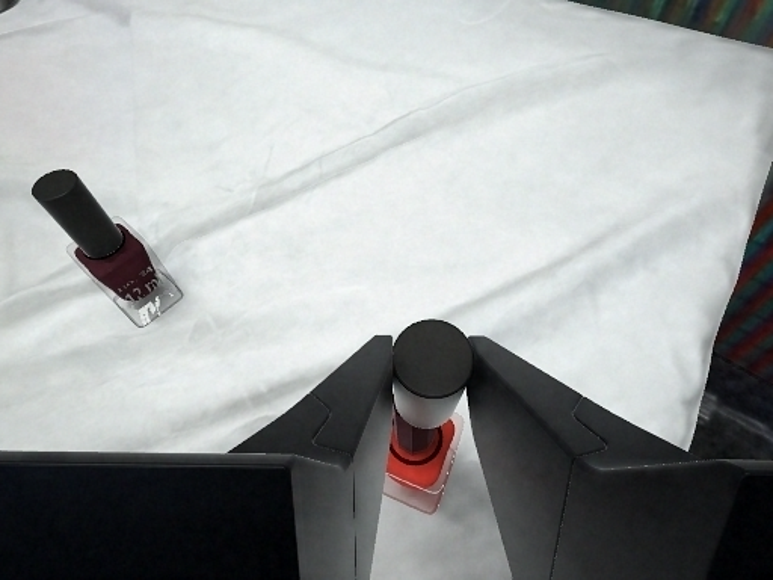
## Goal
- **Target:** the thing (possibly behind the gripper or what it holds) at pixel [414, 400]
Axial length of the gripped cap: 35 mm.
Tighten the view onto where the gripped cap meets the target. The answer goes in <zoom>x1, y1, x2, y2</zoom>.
<zoom>350, 280, 540, 470</zoom>
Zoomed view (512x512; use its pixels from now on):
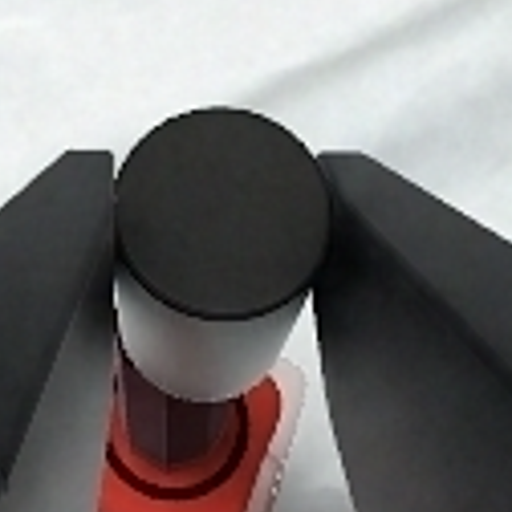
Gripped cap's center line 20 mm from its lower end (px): [212, 260]
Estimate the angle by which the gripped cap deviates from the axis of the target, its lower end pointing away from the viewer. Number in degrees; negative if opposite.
8
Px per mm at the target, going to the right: 10.0
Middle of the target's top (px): [173, 324]
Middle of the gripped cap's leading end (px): [202, 315]
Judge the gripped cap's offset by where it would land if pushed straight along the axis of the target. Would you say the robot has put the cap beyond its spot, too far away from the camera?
Yes
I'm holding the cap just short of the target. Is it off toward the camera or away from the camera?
It's off away from the camera.
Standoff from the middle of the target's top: 1 mm
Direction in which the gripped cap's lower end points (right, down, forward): [0.03, 0.43, 0.90]
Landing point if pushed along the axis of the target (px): [202, 320]
